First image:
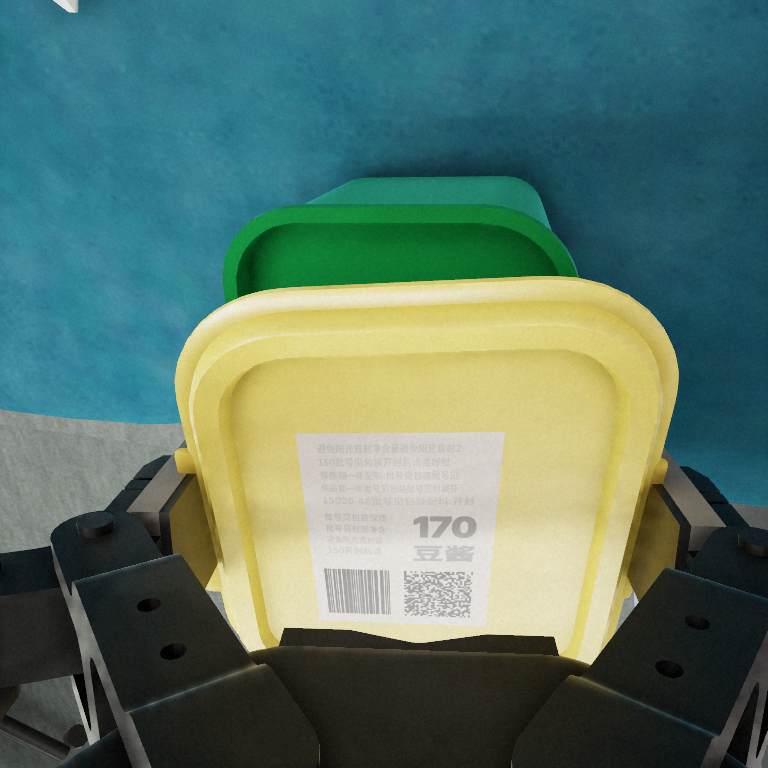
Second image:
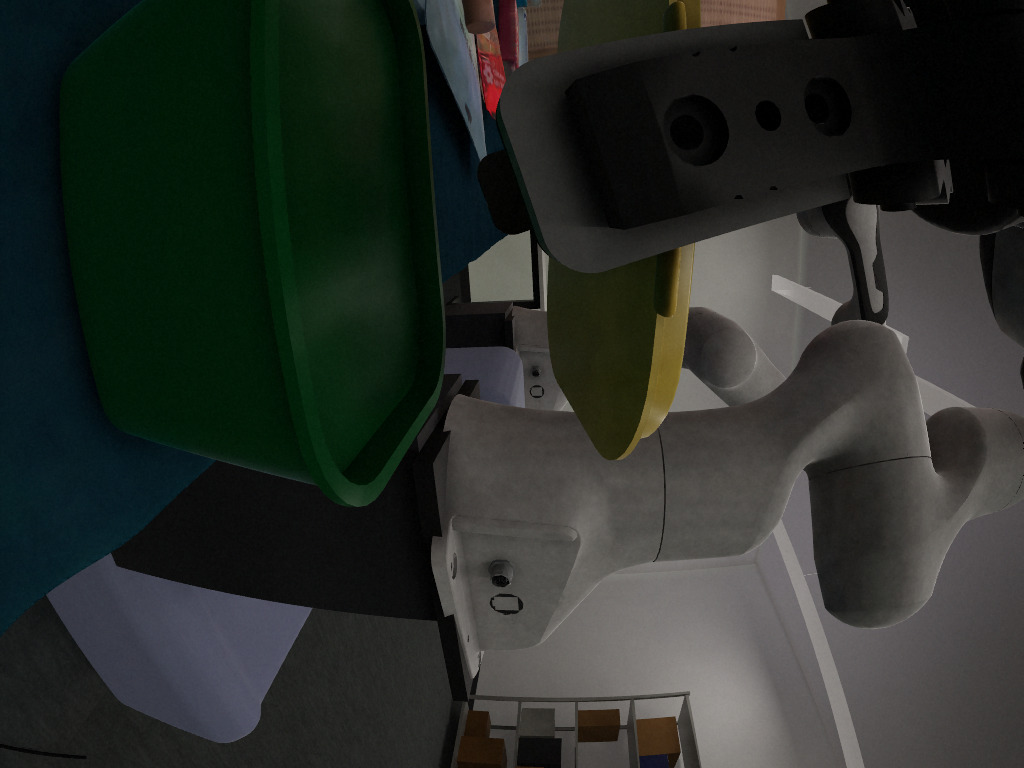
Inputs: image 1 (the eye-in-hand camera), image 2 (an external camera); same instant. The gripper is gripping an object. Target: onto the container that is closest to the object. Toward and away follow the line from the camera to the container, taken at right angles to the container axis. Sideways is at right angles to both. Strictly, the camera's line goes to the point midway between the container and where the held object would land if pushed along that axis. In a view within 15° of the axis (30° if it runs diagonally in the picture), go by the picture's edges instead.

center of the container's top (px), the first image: [394, 413]
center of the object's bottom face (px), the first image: [417, 516]
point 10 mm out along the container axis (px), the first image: [384, 440]
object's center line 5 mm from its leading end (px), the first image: [416, 538]
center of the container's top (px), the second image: [384, 186]
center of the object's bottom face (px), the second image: [587, 158]
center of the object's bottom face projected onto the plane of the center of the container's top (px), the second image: [402, 172]
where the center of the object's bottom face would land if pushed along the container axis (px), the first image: [447, 407]
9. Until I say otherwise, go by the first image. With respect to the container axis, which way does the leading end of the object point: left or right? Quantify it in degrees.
left, 11 deg
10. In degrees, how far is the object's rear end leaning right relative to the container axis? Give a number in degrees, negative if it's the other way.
11
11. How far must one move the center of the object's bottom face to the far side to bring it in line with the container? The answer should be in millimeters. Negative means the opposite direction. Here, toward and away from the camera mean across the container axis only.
6
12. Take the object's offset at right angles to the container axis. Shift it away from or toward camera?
Away
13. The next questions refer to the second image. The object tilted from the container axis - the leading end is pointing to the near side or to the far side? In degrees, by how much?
near side, 10 deg
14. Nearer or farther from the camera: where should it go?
nearer
